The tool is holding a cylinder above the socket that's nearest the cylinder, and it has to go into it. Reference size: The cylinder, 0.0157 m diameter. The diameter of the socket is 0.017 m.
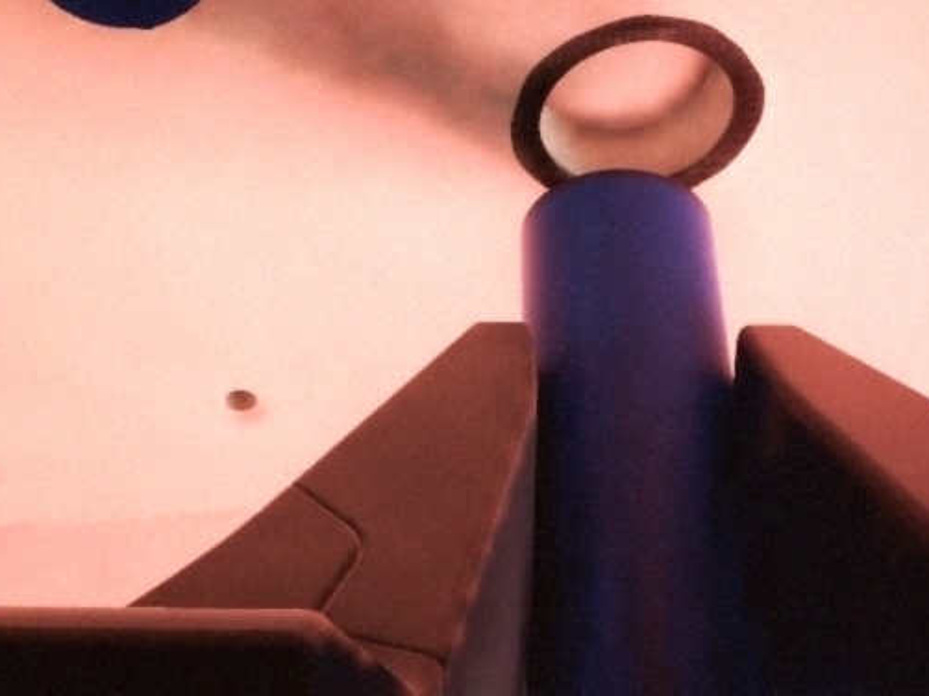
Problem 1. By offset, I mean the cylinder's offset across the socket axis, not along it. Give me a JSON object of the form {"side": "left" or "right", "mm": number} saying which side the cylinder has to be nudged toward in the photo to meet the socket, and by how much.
{"side": "right", "mm": 4}
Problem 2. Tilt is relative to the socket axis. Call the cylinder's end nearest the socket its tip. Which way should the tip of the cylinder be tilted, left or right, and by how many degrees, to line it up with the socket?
Left, 6 degrees
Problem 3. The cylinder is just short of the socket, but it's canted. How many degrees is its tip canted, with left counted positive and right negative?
-6°
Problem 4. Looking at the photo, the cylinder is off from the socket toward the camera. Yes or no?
No
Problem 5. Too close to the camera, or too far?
Too far.
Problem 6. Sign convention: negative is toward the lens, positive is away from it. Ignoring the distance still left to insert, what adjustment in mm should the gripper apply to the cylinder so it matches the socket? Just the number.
-1
